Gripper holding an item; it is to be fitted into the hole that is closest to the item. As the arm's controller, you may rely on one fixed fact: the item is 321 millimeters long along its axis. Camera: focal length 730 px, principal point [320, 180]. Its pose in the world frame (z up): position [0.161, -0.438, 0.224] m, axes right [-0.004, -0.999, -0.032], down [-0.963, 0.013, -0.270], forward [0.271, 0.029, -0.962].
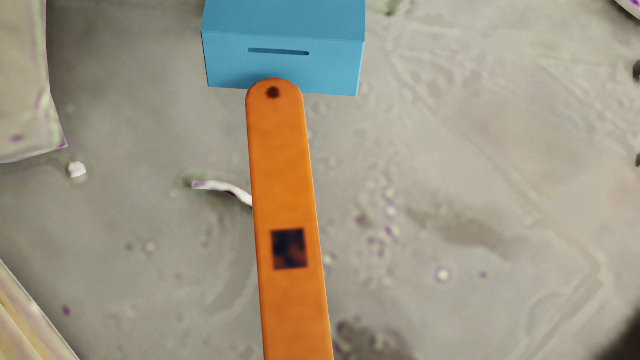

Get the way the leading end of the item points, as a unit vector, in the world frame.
[0.97, 0.11, -0.20]
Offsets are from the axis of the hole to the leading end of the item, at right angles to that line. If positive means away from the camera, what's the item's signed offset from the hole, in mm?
+9 mm
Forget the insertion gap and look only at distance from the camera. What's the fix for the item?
Move it toward the camera.
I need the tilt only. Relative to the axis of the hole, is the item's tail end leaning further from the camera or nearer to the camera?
further
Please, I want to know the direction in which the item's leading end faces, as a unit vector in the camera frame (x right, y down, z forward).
[-0.11, -0.88, 0.46]
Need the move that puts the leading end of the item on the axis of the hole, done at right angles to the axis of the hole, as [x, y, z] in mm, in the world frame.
[2.4, -2.2, 8.3]
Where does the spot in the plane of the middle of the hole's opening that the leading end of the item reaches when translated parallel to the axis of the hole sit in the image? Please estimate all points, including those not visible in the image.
[272, 74]
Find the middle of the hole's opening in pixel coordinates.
[277, 51]
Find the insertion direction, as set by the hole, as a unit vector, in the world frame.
[0.96, -0.04, -0.28]
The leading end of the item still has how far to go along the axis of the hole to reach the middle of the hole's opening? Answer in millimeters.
1 mm
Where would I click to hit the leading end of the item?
[271, 78]
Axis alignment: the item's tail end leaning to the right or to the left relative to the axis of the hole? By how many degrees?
9° right
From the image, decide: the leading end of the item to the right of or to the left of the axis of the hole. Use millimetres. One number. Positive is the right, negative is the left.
-1
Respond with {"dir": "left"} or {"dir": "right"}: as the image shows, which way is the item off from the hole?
{"dir": "left"}
